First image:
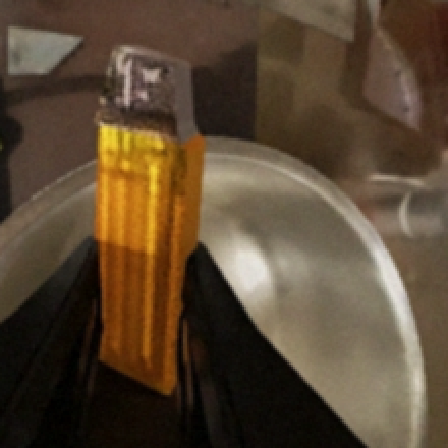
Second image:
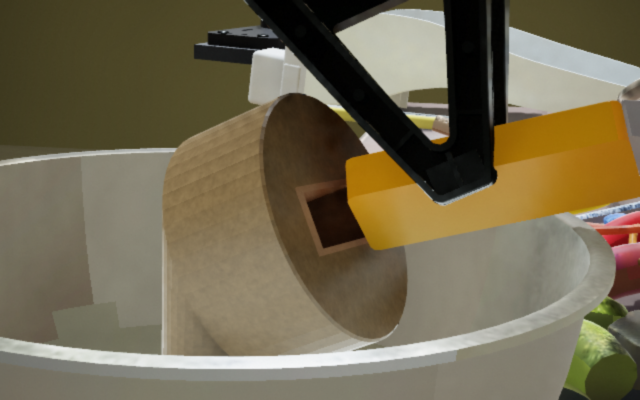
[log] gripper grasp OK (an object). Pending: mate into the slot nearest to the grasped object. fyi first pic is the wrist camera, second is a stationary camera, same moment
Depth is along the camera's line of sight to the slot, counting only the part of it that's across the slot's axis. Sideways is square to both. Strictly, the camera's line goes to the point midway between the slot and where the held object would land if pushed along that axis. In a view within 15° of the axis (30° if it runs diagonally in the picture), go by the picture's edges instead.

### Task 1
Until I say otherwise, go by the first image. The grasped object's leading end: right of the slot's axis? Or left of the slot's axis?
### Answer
left
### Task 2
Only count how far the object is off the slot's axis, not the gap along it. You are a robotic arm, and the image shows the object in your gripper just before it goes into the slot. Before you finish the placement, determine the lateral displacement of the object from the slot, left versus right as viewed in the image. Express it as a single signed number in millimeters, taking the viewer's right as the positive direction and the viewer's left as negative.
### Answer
-2.9 mm
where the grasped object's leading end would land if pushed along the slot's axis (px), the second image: [346, 212]
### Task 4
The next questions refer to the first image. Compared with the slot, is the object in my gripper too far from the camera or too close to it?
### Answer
It's too close to the camera.
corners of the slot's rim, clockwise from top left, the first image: [98, 338], [187, 351], [196, 403], [95, 390]
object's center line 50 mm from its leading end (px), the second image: [571, 157]
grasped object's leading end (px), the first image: [136, 360]
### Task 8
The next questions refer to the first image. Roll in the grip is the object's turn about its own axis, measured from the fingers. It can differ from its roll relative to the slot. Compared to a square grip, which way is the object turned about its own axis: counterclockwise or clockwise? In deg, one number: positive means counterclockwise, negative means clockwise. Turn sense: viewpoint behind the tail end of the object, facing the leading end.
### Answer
-26
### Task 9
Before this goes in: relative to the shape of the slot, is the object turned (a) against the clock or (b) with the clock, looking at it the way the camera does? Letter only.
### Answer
b
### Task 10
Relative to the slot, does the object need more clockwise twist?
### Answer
No.
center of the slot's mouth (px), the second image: [339, 214]
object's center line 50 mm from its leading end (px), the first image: [153, 183]
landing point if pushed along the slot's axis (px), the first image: [133, 368]
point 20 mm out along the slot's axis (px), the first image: [169, 313]
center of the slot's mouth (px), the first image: [145, 369]
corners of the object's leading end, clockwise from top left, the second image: [339, 162], [370, 212], [373, 251], [341, 202]
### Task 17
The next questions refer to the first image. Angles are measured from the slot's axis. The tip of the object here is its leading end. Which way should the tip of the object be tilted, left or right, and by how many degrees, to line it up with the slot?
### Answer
Left, 14 degrees
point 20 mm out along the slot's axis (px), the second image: [414, 184]
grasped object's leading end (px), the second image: [356, 207]
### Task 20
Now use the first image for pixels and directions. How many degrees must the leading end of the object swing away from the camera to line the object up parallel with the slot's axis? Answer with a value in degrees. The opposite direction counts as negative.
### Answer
1
